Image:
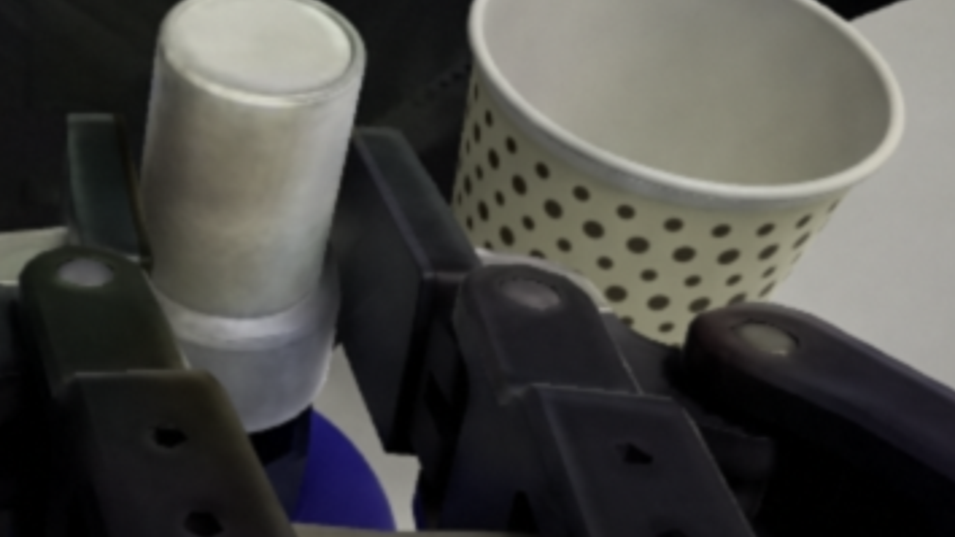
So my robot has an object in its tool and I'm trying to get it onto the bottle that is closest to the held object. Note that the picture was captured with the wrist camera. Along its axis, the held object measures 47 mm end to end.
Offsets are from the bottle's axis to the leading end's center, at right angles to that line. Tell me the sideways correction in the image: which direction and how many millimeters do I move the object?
Right, 2.4 mm
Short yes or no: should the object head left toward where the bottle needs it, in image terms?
No
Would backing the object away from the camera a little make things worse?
Yes
